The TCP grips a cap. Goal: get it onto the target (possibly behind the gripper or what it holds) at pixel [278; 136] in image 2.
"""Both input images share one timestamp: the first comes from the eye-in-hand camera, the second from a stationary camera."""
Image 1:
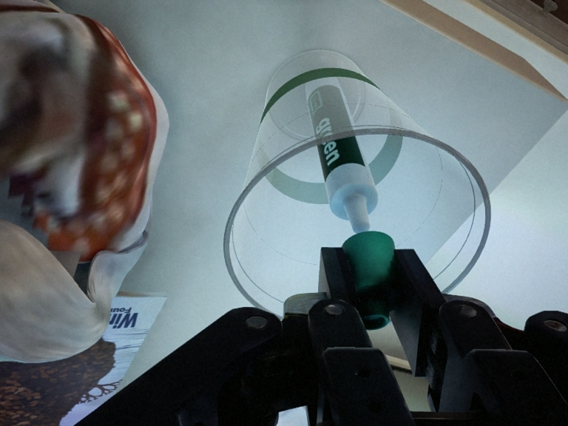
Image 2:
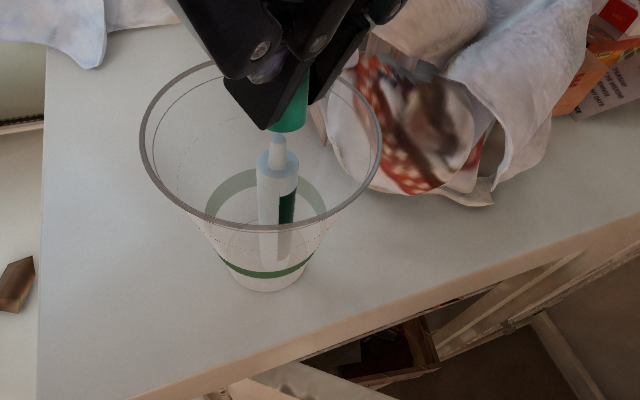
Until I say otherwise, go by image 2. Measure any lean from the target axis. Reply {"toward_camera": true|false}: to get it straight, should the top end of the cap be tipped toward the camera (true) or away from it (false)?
{"toward_camera": true}

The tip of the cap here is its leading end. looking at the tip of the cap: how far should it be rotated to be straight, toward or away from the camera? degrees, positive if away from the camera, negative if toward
+13°

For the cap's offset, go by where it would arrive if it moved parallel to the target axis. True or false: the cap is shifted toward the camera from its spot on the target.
True

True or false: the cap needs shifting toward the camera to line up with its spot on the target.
False

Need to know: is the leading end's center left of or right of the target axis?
right

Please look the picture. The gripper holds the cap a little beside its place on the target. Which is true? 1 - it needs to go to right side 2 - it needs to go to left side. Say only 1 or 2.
2

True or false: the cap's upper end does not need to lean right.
false

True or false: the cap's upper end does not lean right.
true
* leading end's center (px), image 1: (366, 246)
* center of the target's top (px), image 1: (362, 230)
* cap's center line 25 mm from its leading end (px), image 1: (371, 315)
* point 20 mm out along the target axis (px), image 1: (374, 272)
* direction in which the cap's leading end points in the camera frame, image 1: [0.04, -0.77, 0.63]
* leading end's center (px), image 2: (282, 120)
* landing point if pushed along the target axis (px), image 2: (282, 138)
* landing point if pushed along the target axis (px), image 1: (361, 227)

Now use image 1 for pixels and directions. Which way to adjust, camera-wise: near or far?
Far.

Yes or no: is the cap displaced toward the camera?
Yes
